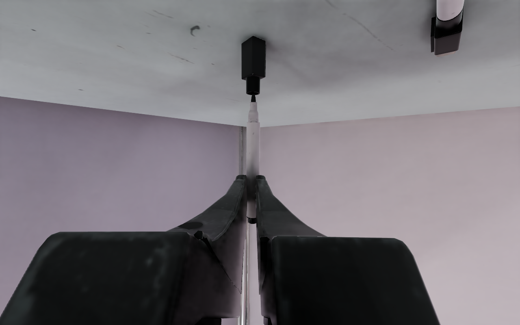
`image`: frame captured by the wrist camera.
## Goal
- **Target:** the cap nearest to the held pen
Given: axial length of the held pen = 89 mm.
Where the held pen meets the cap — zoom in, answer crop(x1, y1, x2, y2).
crop(210, 60, 310, 160)
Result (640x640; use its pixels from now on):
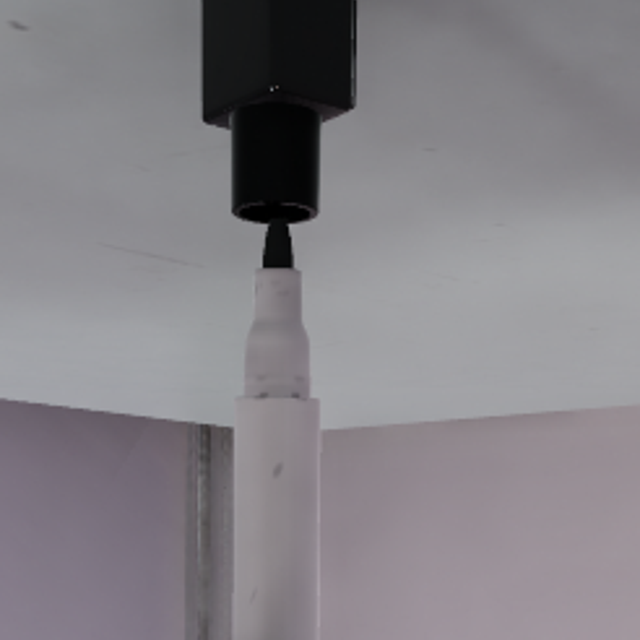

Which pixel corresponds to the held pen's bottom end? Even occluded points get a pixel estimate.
[278, 217]

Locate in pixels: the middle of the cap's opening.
[275, 213]

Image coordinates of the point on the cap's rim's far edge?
[275, 222]

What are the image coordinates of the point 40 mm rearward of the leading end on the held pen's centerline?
[276, 605]

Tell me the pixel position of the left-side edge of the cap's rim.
[239, 213]

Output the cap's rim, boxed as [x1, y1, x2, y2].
[239, 203, 310, 222]

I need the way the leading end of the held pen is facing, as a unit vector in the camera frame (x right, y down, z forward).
[0.01, -0.99, -0.16]

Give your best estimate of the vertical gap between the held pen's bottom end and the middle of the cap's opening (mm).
1 mm

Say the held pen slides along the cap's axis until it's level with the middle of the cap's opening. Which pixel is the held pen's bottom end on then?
[278, 206]

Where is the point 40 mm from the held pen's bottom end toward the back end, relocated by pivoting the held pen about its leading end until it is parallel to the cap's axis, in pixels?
[276, 608]

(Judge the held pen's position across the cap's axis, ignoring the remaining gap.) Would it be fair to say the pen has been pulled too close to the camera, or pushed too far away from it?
pulled

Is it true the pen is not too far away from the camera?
Yes
